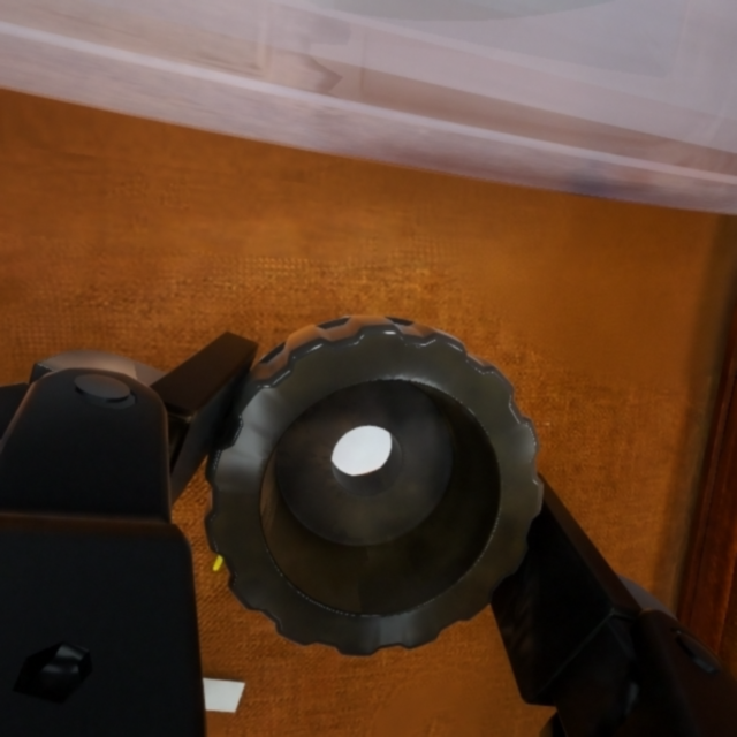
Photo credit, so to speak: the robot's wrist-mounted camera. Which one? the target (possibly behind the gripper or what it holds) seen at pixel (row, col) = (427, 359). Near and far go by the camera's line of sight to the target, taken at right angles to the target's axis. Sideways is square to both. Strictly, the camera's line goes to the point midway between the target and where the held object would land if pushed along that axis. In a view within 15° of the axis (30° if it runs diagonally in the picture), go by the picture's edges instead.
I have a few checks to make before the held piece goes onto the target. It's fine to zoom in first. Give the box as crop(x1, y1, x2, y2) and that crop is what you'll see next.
crop(110, 280, 510, 680)
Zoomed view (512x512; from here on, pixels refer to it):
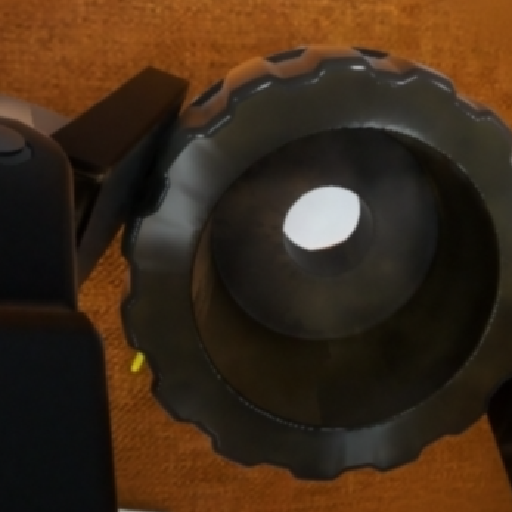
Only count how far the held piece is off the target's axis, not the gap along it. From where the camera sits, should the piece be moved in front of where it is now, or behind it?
in front
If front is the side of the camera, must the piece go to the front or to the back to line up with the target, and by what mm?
To the front, 2.5 mm.
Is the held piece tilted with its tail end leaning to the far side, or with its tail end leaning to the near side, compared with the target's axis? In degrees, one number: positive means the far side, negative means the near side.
-1
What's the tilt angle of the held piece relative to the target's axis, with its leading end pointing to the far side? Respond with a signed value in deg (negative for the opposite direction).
+1
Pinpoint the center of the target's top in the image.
(318, 189)
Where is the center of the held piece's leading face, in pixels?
(319, 209)
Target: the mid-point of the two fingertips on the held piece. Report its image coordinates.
(337, 195)
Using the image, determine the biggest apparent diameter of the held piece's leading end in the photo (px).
328
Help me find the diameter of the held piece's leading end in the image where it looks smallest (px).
310
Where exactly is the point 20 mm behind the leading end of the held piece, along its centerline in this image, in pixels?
(337, 249)
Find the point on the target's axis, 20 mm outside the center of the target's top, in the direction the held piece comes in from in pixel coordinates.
(337, 225)
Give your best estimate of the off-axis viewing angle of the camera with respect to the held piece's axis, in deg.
19
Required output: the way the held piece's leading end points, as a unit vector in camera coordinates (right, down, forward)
[-0.16, -0.12, 0.98]
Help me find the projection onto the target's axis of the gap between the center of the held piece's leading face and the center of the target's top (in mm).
3.3
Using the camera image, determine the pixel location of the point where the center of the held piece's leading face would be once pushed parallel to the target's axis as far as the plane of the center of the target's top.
(316, 204)
